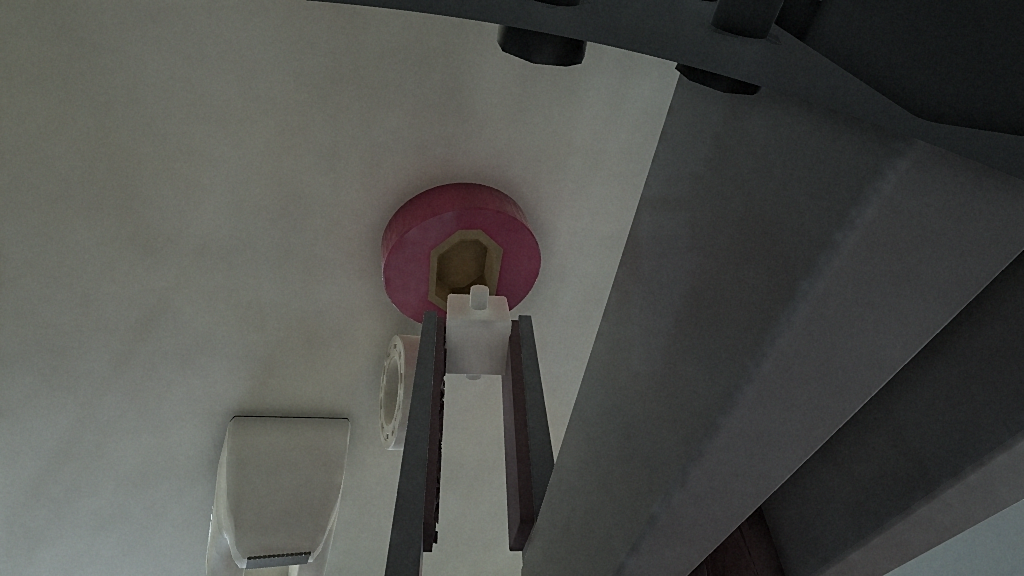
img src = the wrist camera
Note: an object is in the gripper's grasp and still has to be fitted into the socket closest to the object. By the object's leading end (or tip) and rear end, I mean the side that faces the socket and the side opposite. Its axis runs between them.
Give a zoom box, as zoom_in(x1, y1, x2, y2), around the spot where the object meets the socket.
zoom_in(370, 180, 560, 370)
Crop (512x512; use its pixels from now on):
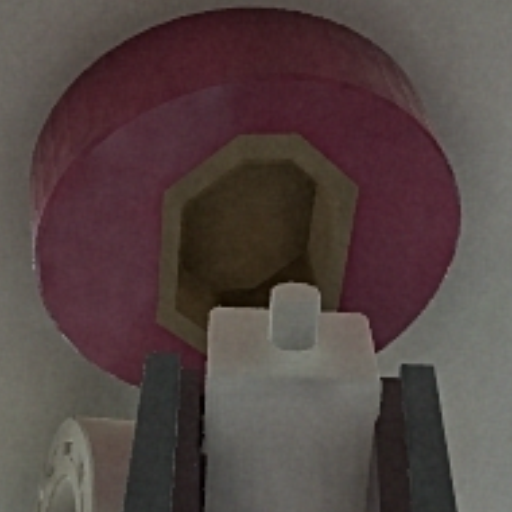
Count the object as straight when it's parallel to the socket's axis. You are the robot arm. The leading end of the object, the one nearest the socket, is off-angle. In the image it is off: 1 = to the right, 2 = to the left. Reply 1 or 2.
1
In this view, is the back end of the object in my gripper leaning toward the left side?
Yes
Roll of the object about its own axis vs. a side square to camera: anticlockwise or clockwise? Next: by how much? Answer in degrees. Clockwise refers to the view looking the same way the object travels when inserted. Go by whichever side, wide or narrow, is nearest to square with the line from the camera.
Clockwise, 7°
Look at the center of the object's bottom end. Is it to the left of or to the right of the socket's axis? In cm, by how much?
Left, 0.01 cm
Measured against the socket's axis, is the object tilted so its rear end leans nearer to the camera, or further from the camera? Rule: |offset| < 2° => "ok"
Nearer
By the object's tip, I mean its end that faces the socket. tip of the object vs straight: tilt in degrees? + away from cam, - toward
+21°
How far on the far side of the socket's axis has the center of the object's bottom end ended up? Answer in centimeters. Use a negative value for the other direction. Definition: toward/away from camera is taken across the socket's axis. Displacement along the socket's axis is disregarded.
0.01
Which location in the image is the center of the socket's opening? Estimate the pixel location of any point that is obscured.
[255, 256]
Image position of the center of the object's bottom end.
[284, 377]
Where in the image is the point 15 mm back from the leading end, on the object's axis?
[289, 444]
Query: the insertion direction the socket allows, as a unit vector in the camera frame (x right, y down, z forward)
[-0.23, -0.67, 0.71]
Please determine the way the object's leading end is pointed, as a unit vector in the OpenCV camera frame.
[-0.10, -0.39, 0.91]
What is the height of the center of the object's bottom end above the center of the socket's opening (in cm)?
2.04 cm
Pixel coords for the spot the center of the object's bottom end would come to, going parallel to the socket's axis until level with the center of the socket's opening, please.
[254, 257]
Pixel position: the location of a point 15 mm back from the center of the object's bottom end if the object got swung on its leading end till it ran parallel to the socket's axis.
[310, 481]
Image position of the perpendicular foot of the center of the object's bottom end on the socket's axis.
[285, 376]
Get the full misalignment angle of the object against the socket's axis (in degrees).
21°
